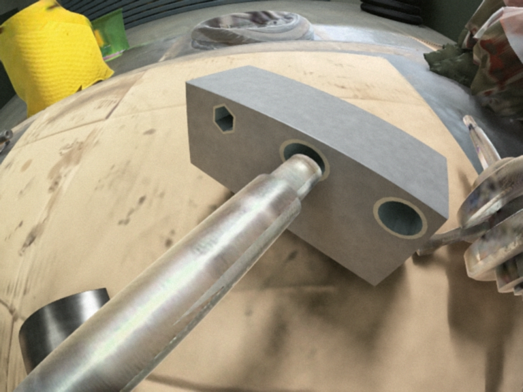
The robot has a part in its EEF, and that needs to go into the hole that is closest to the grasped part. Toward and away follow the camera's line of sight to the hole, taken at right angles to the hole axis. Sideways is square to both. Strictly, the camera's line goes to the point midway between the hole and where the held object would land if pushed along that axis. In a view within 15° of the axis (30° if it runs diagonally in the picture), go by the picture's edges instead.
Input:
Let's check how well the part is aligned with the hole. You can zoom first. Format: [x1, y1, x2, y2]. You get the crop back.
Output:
[160, 70, 430, 340]
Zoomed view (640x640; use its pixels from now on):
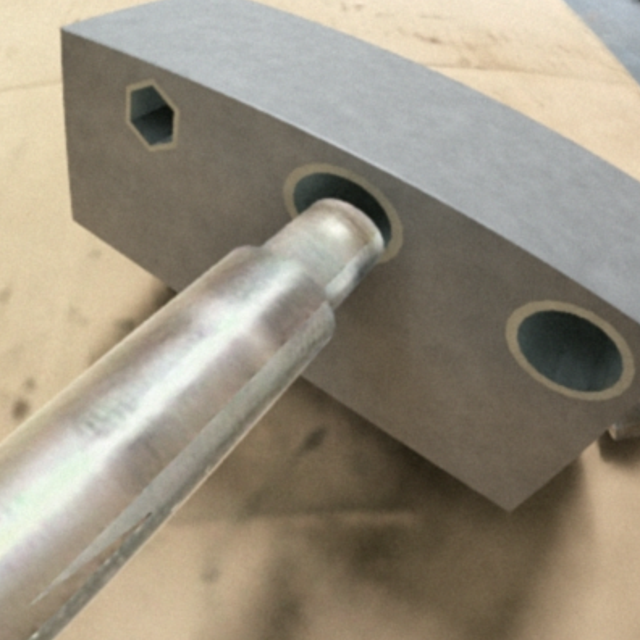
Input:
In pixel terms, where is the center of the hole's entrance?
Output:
(340, 214)
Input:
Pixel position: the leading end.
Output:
(346, 230)
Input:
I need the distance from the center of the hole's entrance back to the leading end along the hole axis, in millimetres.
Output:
5.8
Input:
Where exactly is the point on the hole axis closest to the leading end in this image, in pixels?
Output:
(321, 231)
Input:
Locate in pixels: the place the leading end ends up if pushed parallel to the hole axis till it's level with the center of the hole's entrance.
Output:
(365, 213)
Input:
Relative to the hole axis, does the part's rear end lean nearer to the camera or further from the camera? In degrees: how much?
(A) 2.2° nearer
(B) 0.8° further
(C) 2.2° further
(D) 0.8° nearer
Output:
C
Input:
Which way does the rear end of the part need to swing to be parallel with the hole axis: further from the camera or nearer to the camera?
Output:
Nearer
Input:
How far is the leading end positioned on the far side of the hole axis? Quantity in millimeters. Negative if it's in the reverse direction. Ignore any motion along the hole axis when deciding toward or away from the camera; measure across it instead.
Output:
-3.7
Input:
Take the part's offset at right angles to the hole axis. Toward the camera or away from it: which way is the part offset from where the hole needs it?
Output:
Toward
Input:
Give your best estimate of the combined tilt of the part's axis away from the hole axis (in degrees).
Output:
2.2
